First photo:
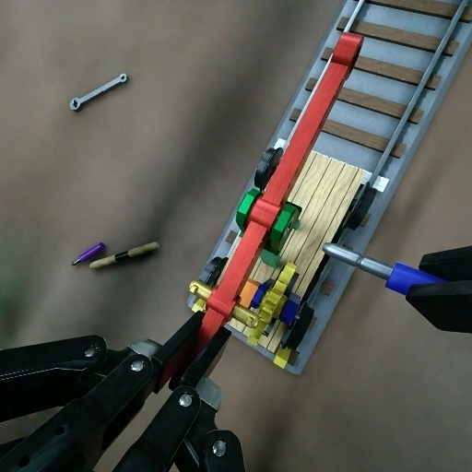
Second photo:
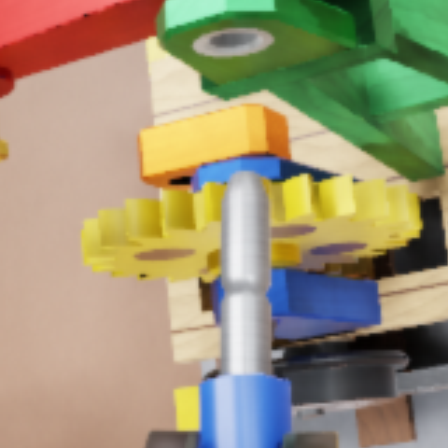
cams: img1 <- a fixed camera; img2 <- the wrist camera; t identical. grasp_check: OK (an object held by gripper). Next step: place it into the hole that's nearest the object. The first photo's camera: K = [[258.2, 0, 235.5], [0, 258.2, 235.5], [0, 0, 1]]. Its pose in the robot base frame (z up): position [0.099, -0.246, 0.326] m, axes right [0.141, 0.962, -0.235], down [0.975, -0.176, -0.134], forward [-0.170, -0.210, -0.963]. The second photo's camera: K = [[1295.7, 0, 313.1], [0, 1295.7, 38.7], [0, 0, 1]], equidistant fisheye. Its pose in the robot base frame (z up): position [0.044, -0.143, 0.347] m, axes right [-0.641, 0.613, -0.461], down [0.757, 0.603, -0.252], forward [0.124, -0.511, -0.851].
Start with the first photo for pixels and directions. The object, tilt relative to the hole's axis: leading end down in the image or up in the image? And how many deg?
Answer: Down, 3 degrees
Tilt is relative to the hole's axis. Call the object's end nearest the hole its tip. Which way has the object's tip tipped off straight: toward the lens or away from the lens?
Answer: Away from the lens, by 14°.
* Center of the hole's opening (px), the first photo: (288, 227)
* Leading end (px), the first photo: (323, 246)
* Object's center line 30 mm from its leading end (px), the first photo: (387, 272)
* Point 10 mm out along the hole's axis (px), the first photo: (306, 235)
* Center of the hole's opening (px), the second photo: (232, 42)
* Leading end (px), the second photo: (245, 177)
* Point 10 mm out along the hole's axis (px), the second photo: (239, 106)
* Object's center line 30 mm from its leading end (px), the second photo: (245, 376)
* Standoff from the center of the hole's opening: 20 mm
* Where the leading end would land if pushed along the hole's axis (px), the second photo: (232, 46)
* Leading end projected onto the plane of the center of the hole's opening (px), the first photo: (287, 229)
